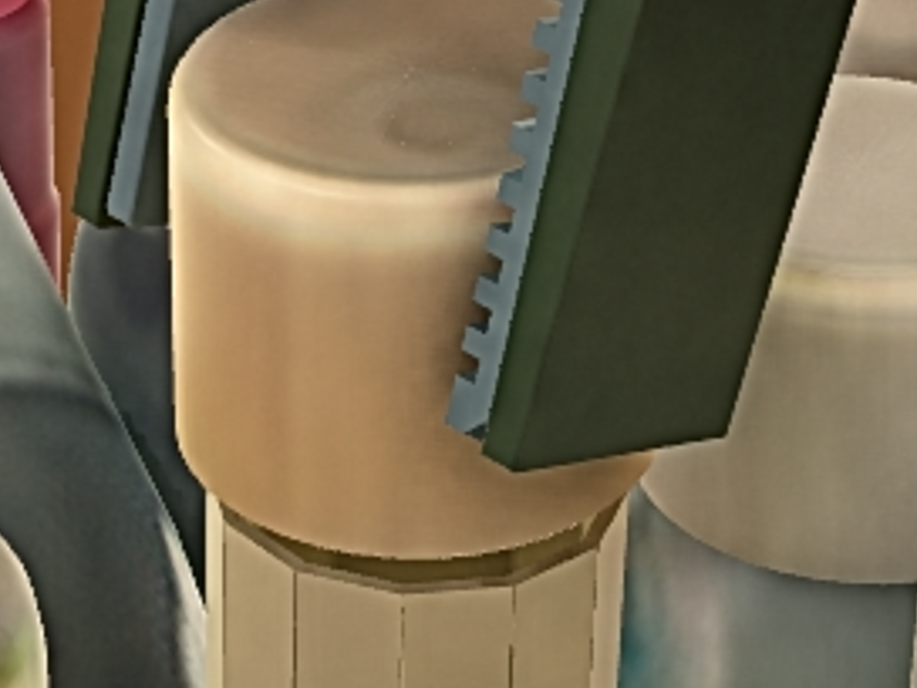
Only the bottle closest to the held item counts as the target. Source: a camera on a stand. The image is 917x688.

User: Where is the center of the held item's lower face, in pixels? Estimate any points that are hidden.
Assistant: [418, 420]

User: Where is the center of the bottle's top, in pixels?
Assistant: [417, 475]

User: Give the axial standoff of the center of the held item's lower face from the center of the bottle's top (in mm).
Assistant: 3

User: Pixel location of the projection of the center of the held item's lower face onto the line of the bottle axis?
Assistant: [418, 442]

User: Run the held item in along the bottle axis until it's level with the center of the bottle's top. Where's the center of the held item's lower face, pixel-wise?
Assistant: [417, 453]

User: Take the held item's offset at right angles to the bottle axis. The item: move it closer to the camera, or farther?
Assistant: Closer

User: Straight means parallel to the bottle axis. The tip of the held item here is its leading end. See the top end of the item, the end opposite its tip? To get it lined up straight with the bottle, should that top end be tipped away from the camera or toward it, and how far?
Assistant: Away from the camera, 2 degrees.

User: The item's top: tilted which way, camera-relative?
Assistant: Toward the camera.
